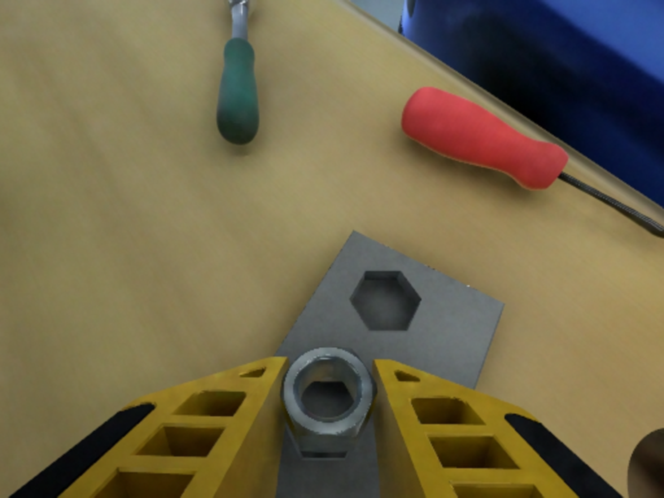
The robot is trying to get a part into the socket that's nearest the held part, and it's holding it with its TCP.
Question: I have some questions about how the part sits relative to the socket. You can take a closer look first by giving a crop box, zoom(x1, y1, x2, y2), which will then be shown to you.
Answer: zoom(230, 308, 420, 498)
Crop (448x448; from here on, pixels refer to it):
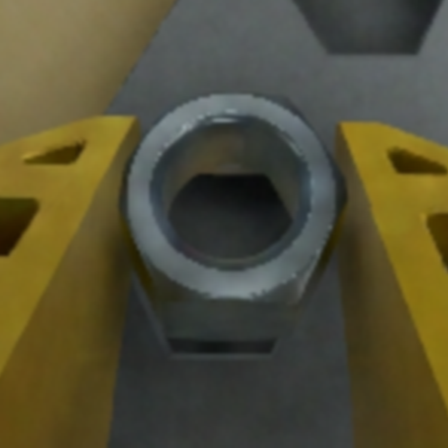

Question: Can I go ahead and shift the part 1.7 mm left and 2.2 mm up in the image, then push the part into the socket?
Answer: No. That move goes the wrong way. Swing the part's rear end 20.3 deg down in the image, pivoting on its leading end. Move the part 1.7 mm left and 2.2 mm down in the image. Then guide it straight in.
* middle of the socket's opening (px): (220, 258)
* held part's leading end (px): (230, 232)
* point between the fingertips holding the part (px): (233, 154)
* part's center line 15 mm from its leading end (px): (231, 168)
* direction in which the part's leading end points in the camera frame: [-0.02, 0.74, 0.67]
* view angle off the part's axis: 22.9 deg

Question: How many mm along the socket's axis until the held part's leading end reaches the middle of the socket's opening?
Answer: Can't tell exactly from nearly end-on: about 17 to 30 mm. A side view would settle it.
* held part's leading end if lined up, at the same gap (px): (215, 253)
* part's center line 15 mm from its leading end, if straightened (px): (227, 224)
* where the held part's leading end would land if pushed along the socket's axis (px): (232, 240)
